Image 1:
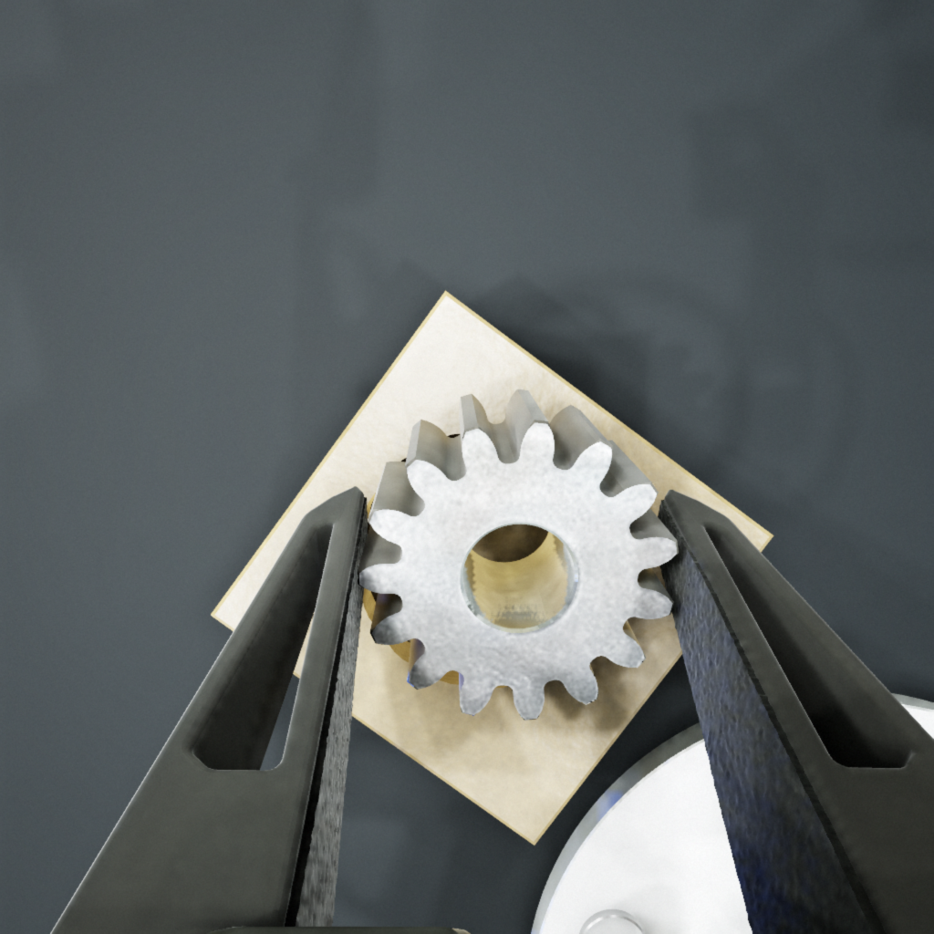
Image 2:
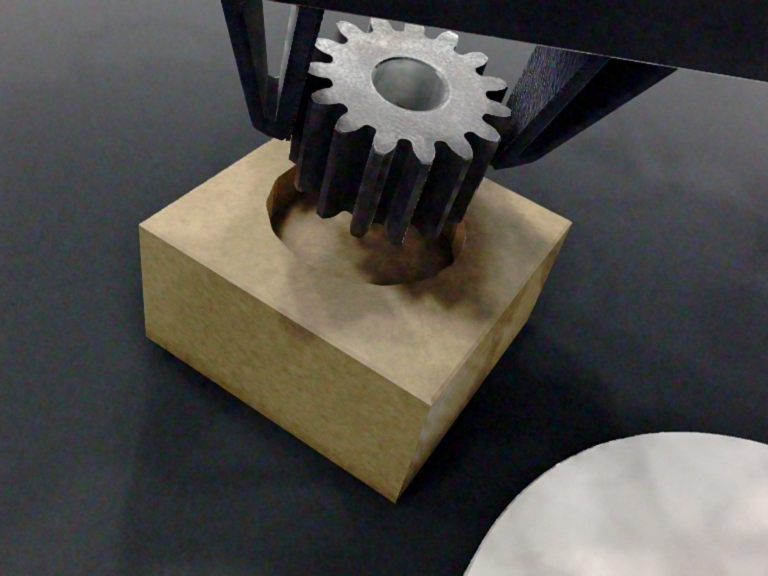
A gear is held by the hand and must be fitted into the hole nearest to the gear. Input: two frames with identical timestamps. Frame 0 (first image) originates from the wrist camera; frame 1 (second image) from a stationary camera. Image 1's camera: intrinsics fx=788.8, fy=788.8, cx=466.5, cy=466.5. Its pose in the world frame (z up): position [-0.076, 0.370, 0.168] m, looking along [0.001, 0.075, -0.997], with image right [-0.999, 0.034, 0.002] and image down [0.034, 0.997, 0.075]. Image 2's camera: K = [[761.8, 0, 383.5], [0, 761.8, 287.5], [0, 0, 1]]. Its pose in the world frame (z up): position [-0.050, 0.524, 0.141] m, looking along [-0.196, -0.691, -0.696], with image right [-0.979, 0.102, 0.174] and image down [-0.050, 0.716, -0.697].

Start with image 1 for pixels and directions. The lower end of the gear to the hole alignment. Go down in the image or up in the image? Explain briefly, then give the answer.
Leading end at [505, 518], hole at [485, 560]
Gap along the axis ≈ 6.2 mm
Pushed straight in, it lands at [503, 513]
Its miss has a component of 47.5 px up in the image
Scale that way ≈ 5.83 px/mm
Offset = 47.5 / 5.83 = 8.1 mm
Answer: Down
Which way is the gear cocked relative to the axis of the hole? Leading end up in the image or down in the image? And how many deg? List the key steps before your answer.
Leading end at [505, 518]
20 mm back along its center line: [515, 564]
If it were straight, that would be at [512, 538]
The difference has a component of 26.0 px down in the image
At about 7.24 px/mm, that's 26.0 / 7.24 = 3.6 mm
Its tail end leans asin(3.6 / 20) = 10° that way, so its leading end points up in the image
Answer: Up, 10°
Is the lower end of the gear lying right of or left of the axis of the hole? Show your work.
Leading end at [505, 518], hole at [485, 560]
Gap along the axis ≈ 6.2 mm
Pushed straight in, it lands at [503, 513]
Its miss has a component of 17.3 px right
Scale that way ≈ 5.89 px/mm
Offset = 17.3 / 5.89 = 2.9 mm
Answer: Right
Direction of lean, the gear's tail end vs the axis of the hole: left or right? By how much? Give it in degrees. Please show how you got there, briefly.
Leading end at [505, 518]
20 mm back along its center line: [515, 564]
If it were straight, that would be at [512, 538]
The difference has a component of 3.7 px right
At about 7.32 px/mm, that's 3.7 / 7.32 = 0.5 mm
Its tail end leans asin(0.5 / 20) = 1° that way, so its leading end points left
Answer: Right, 1°
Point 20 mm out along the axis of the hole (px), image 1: [489, 587]
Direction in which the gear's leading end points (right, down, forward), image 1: [-0.03, -0.25, 0.97]
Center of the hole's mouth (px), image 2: [368, 213]
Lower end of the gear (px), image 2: [383, 169]
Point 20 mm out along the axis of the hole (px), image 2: [383, 137]
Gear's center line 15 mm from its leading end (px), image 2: [398, 120]
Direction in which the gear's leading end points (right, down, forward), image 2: [-0.21, 0.55, 0.81]
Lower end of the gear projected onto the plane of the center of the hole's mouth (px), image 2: [378, 191]
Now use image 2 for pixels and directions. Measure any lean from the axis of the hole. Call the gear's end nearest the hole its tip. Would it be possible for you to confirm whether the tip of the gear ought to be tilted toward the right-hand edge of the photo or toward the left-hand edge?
It ought to be tilted toward the right-hand edge.
